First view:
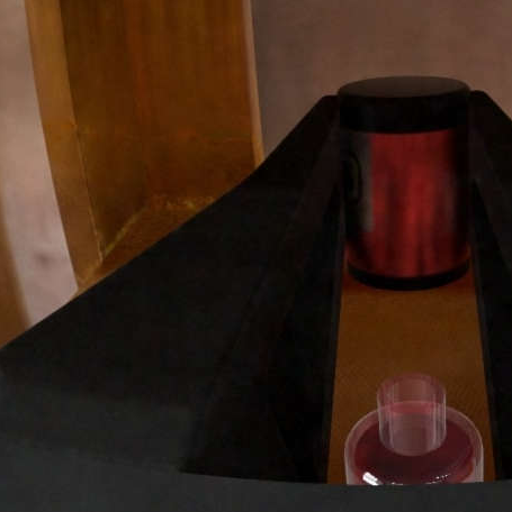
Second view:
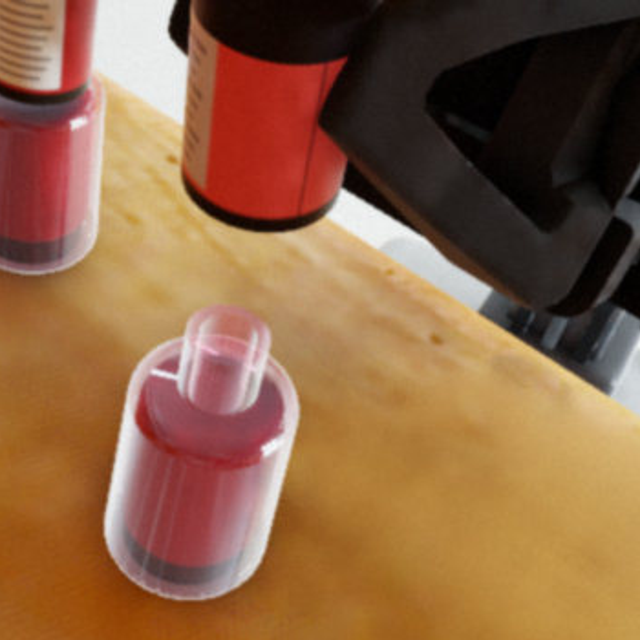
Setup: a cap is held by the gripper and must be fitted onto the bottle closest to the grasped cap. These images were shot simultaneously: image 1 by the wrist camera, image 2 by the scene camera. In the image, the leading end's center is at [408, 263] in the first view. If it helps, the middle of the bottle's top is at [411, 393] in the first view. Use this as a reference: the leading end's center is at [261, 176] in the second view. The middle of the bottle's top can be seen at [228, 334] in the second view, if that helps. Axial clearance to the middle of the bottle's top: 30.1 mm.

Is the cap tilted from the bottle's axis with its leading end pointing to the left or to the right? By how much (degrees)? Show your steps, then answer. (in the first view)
Leading end at [408, 263]
30 mm back along its center line: [403, 96]
If it were straight, that would be at [401, 100]
The difference has a component of 2.7 px to the right
At about 6.19 px/mm, that's 2.7 / 6.19 = 0.4 mm
Its rear end leans asin(0.4 / 30) = 1° that way, so its leading end points to the left
Answer: 1 deg left
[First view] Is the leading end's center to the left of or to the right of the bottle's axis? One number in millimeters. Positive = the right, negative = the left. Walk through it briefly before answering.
Leading end at [408, 263], bottle at [411, 393]
Gap along the axis ≈ 30.1 mm
Pushed straight on, it lands at [413, 393]
Its miss has a component of 2.6 px to the right
Scale that way ≈ 5.26 px/mm
Offset = 2.6 / 5.26 = 0.5 mm
Answer: 0.5
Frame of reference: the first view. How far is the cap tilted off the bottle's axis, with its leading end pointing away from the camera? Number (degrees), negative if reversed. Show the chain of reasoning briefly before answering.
If it were straight, the cap would be seen about 60° from end-on
It's seen about 65° from end-on
Its rear end leans 65 - 60 = 5° further from the camera, so its leading end points nearer to the camera
Answer: -5
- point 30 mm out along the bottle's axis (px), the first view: [405, 263]
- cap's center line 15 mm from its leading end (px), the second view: [274, 85]
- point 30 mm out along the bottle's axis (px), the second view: [262, 179]
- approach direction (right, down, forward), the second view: [-0.18, 0.67, 0.72]
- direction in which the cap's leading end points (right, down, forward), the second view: [-0.11, 0.63, 0.77]
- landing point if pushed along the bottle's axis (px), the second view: [227, 331]
